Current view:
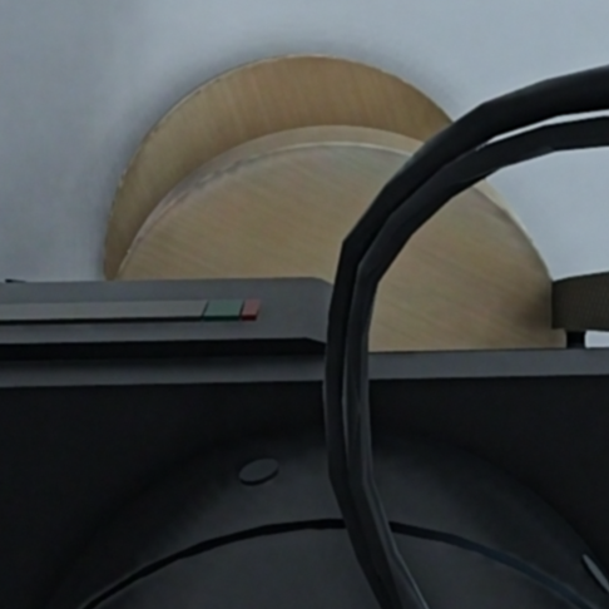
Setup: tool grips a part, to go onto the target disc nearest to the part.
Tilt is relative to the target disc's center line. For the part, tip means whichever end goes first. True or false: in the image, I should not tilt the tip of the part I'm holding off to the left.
False
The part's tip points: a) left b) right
b
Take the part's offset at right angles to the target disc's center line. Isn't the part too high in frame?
No
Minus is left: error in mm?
1 mm
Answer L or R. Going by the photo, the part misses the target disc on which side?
R
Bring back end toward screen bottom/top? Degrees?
Toward screen top, 10°
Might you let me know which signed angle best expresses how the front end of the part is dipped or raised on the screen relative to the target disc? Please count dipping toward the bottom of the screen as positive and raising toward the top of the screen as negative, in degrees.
-10°
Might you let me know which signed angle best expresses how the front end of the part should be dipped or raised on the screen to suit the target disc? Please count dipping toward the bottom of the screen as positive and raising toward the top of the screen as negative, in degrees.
+10°
